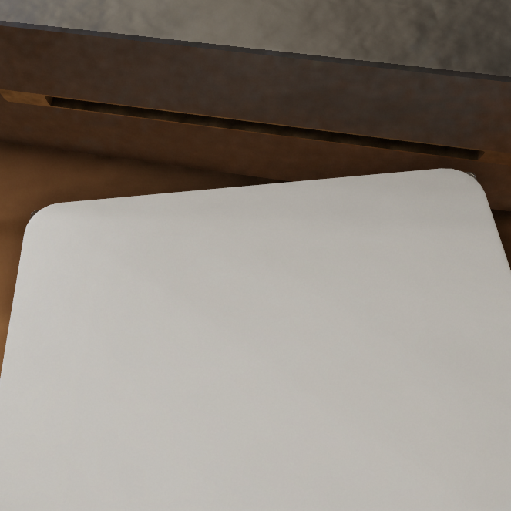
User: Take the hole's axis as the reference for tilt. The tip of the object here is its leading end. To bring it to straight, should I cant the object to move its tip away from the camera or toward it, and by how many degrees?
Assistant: Tip toward the camera, 10°

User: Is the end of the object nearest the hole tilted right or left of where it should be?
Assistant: left

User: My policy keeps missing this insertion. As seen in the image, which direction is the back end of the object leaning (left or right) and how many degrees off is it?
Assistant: Right, 11 degrees

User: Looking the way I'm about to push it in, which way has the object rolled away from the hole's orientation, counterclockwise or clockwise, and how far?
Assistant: Counterclockwise, 4°.

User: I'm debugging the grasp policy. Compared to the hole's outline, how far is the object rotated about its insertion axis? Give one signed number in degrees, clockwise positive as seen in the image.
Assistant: -4°

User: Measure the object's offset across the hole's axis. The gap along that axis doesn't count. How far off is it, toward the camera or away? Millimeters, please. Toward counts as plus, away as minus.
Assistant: -2.0 mm

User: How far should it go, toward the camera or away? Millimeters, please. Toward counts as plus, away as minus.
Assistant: +2.0 mm
